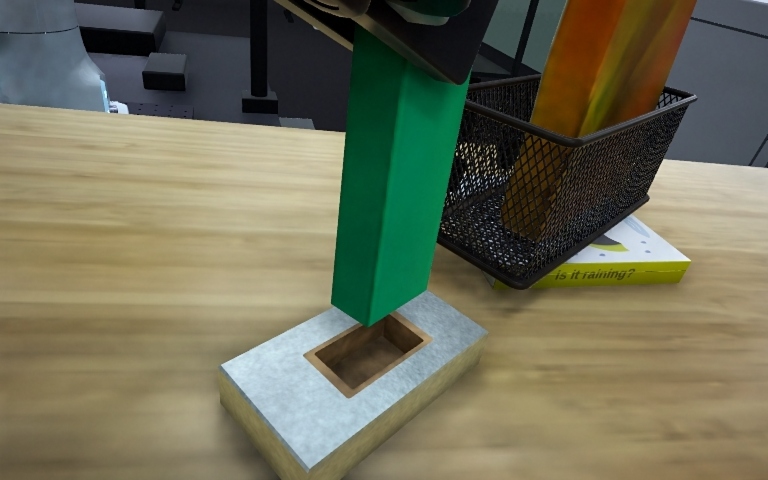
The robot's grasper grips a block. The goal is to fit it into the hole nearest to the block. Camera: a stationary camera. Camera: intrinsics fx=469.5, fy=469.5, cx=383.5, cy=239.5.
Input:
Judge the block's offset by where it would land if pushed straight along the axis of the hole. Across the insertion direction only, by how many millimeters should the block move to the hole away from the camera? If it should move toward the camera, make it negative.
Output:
-8 mm
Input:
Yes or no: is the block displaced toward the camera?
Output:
No
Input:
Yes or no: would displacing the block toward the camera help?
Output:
Yes
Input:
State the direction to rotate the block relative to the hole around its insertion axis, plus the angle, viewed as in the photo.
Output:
clockwise, 3.9°
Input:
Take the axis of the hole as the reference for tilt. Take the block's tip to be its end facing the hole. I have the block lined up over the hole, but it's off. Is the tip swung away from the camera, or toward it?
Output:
Toward the camera.
